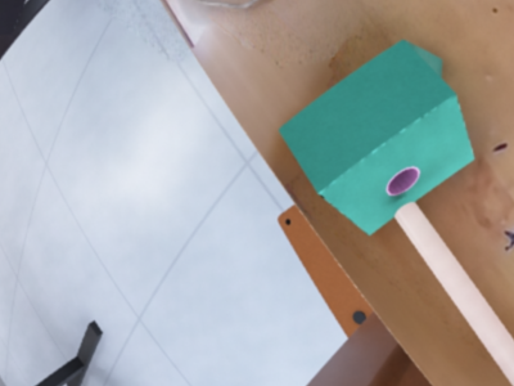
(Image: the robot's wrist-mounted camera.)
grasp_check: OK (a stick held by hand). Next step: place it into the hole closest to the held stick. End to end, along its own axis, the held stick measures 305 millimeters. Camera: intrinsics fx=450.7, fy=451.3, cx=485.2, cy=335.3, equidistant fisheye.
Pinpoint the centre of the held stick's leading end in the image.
[405, 210]
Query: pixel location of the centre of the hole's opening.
[403, 181]
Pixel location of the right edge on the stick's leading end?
[415, 202]
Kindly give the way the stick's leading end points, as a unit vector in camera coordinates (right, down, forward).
[-0.57, -0.81, 0.14]
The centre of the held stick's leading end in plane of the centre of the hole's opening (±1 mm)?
No
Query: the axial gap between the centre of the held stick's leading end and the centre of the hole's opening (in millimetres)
8.1 mm
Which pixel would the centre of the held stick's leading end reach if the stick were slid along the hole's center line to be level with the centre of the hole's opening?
[395, 197]
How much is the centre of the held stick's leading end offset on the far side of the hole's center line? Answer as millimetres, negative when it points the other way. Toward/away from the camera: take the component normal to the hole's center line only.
7.3
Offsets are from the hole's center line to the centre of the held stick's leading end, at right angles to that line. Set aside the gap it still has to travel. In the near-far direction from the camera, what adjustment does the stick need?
Move it nearer the camera.
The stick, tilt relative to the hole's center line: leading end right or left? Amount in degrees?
0°
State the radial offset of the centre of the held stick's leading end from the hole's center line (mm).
9.9 mm
